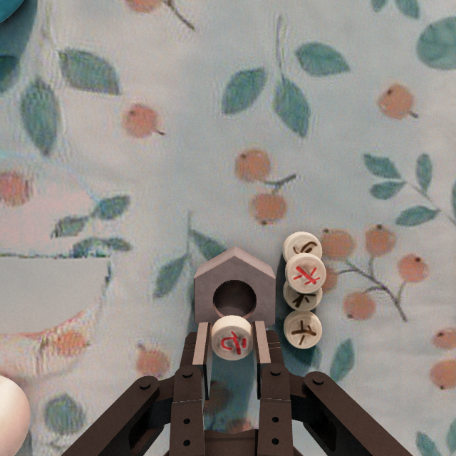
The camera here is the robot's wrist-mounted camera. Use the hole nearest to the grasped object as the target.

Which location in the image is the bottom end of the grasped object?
(232, 332)
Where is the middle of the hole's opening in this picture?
(234, 301)
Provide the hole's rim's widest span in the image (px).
44 px
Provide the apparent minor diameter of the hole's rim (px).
42 px
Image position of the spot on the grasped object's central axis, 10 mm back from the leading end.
(232, 343)
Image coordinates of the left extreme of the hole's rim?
(212, 300)
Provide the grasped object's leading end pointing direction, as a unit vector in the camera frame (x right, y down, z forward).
[0.01, -0.34, 0.94]
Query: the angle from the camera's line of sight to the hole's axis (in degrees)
19 degrees
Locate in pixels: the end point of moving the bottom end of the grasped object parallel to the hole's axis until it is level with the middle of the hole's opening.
(232, 329)
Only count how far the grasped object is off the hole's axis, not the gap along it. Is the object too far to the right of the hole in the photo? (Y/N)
N
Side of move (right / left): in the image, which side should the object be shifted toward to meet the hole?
Right
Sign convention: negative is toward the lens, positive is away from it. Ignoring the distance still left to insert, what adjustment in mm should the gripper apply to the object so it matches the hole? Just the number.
-17.5
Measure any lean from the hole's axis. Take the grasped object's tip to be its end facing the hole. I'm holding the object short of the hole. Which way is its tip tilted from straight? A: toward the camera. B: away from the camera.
A
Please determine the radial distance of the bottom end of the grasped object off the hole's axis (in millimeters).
17.5 mm
